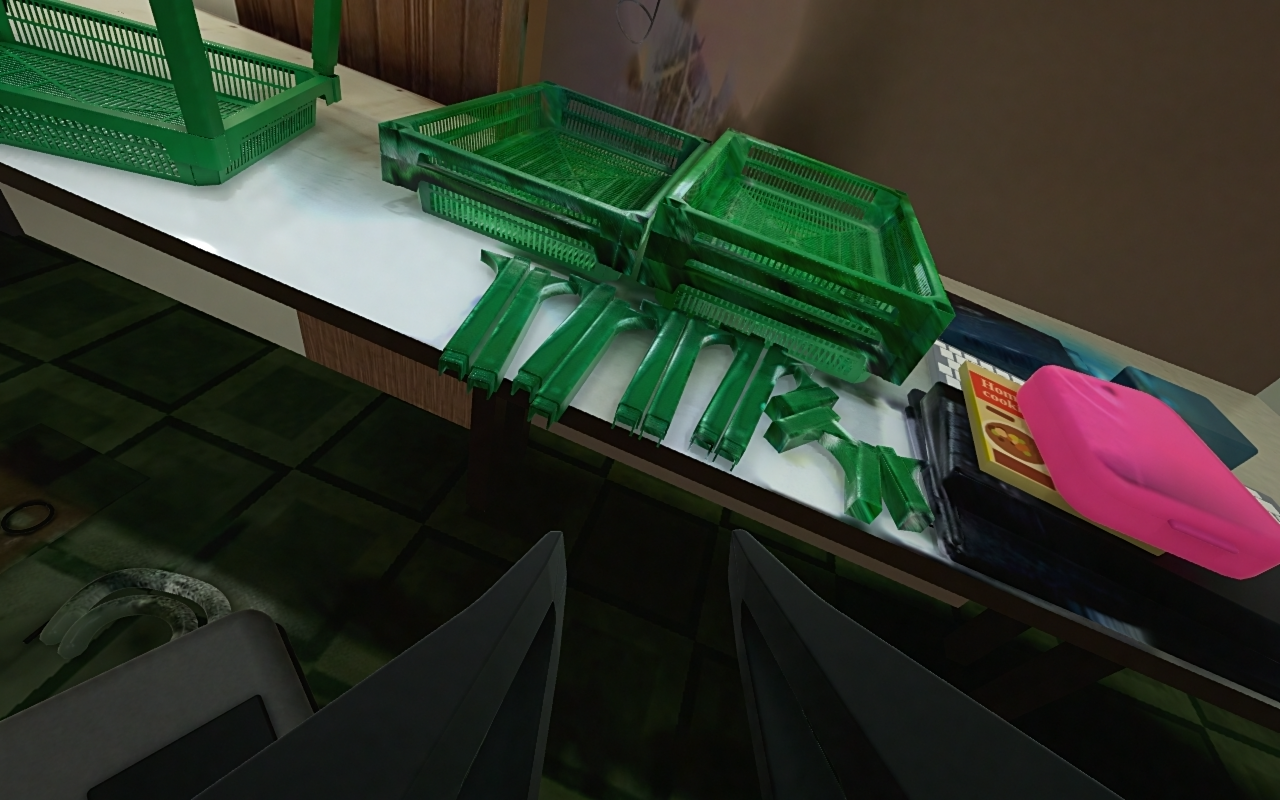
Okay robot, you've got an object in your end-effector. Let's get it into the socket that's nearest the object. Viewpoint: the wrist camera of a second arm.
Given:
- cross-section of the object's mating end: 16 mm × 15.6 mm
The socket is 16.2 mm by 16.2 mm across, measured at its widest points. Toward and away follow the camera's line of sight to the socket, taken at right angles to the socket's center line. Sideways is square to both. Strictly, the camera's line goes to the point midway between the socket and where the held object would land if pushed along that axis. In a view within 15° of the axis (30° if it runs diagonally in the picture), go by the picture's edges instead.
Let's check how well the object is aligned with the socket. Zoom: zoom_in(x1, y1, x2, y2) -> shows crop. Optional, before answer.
zoom_in(280, 0, 380, 100)
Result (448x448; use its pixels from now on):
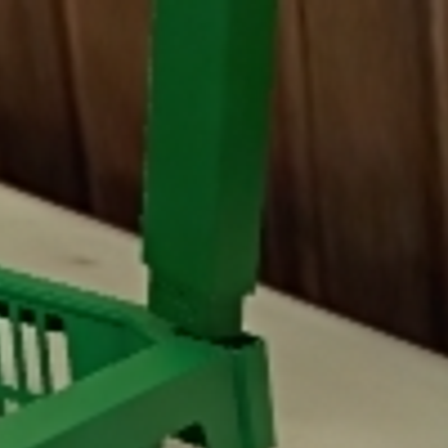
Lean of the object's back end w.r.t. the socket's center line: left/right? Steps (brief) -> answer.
Leading end at (193, 322)
50 mm back along its center line: (206, 109)
If it were straight, that would be at (165, 94)
The difference has a component of 41.5 px right
At about 4.79 px/mm, that's 41.5 / 4.79 = 8.7 mm
Its back end leans asin(8.7 / 50) = 10° that way, so its leading end points left
Answer: right
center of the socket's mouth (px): (216, 334)
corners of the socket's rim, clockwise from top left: (169, 331), (195, 319), (261, 337), (236, 349)
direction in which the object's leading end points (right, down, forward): [-0.43, 0.68, 0.59]
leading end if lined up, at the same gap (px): (215, 325)
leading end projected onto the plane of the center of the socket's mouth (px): (194, 331)
